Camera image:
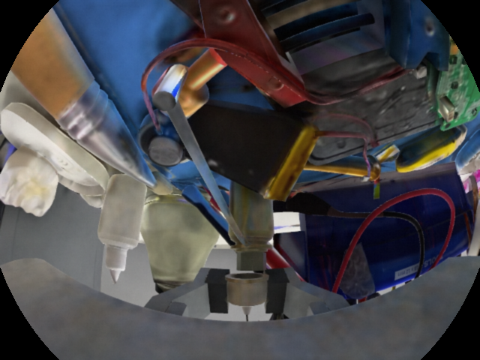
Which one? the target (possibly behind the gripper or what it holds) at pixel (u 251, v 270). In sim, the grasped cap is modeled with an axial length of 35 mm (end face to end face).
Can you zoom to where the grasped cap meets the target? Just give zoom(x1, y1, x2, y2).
zoom(200, 250, 300, 350)
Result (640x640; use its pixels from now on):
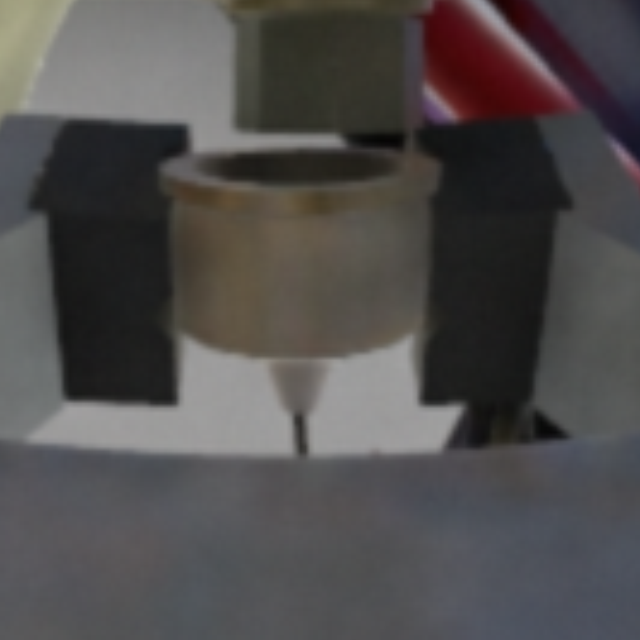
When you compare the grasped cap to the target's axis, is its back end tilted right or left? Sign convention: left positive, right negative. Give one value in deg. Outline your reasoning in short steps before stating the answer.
Leading end at (299, 166)
20 mm back along its center line: (298, 417)
If it were straight, that would be at (297, 425)
The difference has a component of 0.5 px right
At about 14.24 px/mm, that's 0.5 / 14.24 = 0.0 mm
Its back end leans asin(0.0 / 20) = 0° that way
So: 0
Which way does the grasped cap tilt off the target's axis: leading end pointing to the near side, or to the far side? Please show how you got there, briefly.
Leading end at (299, 166)
20 mm back along its center line: (298, 417)
If it were straight, that would be at (297, 425)
The difference has a component of 7.2 px to the far side
At about 3.82 px/mm, that's 7.2 / 3.82 = 1.9 mm
Its back end leans asin(1.9 / 20) = 5° that way, so its leading end points to the near side
So: Near side
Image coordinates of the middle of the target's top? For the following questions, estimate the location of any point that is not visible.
(329, 130)
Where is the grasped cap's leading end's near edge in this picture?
(297, 191)
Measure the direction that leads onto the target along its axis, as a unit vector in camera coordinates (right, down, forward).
[0.01, -0.89, 0.45]
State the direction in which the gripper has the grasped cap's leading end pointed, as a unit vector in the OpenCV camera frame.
[0.00, -0.93, 0.37]
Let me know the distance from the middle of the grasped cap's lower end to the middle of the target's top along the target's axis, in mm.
2.5
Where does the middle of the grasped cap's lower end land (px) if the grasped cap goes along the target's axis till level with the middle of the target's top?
(299, 131)
